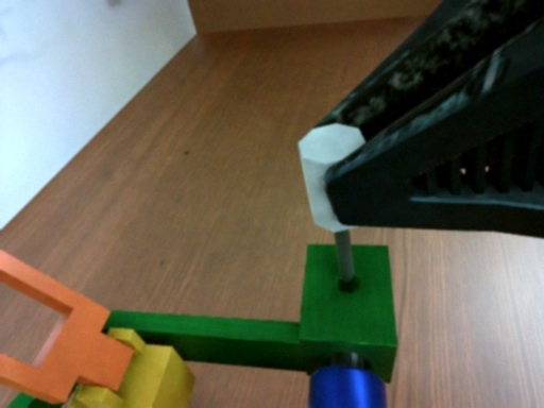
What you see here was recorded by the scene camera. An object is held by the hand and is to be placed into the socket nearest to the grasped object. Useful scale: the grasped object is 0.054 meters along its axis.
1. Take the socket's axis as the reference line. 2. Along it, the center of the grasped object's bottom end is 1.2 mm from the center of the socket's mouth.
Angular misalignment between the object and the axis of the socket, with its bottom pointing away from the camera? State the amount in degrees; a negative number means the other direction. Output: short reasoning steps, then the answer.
Bottom at (347, 280)
50 mm back along its center line: (332, 156)
If it were straight, that would be at (344, 154)
The difference has a component of 1.1 px closer to the camera
At about 2.67 px/mm, that's 1.1 / 2.67 = 0.4 mm
Its back end leans asin(0.4 / 50) = 0° that way
So: 0
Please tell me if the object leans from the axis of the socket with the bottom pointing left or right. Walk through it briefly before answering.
Bottom at (347, 280)
50 mm back along its center line: (332, 156)
If it were straight, that would be at (344, 154)
The difference has a component of 11.8 px left
At about 4.47 px/mm, that's 11.8 / 4.47 = 2.6 mm
Its back end leans asin(2.6 / 50) = 3° that way, so its bottom points right
So: right
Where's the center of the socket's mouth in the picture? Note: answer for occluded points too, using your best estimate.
(346, 282)
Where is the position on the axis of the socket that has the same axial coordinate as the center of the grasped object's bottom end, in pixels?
(346, 280)
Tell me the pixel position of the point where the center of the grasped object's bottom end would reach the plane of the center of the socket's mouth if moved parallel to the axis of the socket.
(347, 282)
